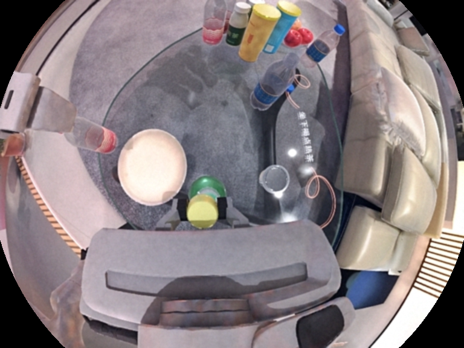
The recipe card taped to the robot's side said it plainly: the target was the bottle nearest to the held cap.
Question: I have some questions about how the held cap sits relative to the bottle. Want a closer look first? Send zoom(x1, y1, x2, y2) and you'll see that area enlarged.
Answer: zoom(150, 150, 250, 250)
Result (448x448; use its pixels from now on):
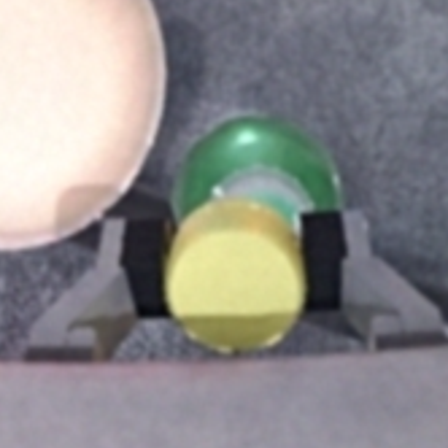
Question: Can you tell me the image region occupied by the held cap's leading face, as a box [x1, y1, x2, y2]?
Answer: [171, 198, 302, 321]
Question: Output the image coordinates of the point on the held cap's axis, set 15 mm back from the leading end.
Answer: [234, 285]
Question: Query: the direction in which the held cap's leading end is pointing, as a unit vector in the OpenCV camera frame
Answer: [-0.14, -0.14, 0.98]
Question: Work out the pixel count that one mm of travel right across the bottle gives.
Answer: 3.6
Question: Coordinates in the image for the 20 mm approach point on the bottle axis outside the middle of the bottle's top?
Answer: [261, 240]
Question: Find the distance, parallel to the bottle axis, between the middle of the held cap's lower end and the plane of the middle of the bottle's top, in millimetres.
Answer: Hard to tell when looking along the axis: probably 17 to 39 mm. A side view would help.
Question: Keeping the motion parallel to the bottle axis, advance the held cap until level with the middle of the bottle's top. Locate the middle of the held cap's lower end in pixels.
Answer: [239, 238]
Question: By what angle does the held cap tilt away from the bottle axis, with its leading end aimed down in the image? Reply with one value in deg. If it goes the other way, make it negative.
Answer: -9
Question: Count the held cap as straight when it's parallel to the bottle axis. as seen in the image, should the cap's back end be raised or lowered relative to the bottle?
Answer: it should be raised.
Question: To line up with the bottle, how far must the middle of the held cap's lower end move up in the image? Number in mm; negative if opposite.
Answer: 2.6
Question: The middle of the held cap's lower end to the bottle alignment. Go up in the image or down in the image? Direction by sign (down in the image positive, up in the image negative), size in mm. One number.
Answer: -2.6
